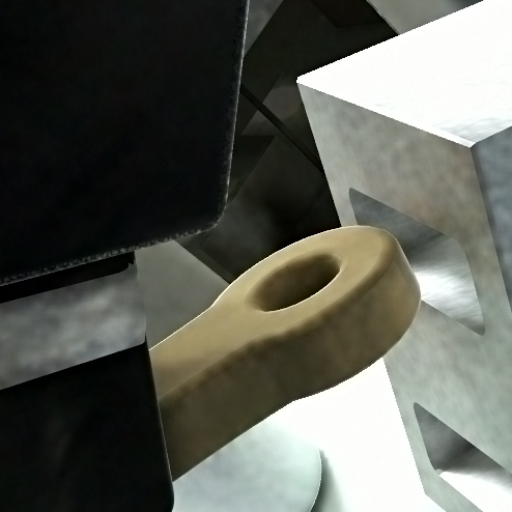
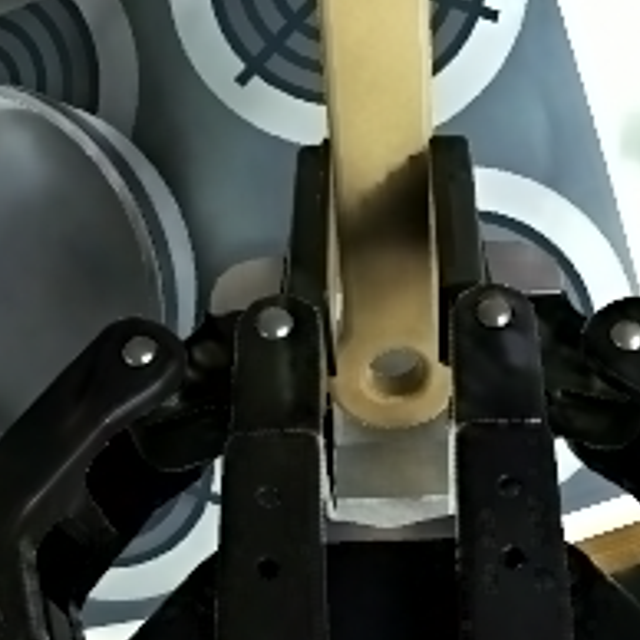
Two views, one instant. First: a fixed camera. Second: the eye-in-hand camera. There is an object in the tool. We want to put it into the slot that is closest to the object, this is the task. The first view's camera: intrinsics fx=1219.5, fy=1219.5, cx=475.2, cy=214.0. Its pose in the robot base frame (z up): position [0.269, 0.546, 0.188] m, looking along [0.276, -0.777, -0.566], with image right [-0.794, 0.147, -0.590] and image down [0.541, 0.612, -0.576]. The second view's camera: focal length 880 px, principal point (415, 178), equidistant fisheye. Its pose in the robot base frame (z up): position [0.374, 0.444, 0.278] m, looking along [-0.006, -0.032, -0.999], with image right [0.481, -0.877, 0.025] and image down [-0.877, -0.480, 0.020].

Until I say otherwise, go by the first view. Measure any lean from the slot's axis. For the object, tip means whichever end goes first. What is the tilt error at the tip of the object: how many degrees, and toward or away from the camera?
3.0° toward the camera
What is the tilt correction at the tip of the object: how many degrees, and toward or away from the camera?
3.0° away from the camera
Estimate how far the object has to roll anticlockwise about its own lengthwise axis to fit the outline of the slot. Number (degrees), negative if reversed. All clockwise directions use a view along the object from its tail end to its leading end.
-5.2
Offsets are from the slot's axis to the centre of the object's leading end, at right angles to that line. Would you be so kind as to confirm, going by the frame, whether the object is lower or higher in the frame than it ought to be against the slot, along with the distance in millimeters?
Higher, 1.5 mm
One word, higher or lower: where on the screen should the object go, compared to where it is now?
lower
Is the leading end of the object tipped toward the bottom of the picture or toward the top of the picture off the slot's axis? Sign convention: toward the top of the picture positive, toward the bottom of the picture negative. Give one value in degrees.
7.1
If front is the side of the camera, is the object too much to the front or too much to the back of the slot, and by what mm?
Too much to the front, 2.7 mm.
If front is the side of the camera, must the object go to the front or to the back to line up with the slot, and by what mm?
To the back, 2.7 mm.
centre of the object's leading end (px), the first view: (397, 252)
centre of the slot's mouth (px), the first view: (412, 257)
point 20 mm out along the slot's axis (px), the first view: (287, 320)
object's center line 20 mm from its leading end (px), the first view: (277, 334)
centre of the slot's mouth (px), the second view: (405, 417)
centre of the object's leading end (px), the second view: (397, 417)
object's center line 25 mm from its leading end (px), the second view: (390, 318)
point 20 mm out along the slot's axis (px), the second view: (402, 348)
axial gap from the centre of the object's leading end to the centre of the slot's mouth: 2.7 mm
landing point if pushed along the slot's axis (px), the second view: (397, 426)
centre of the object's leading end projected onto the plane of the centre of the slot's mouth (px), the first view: (414, 244)
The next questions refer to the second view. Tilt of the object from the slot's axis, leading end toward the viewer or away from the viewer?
toward
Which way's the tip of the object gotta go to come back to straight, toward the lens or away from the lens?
Away
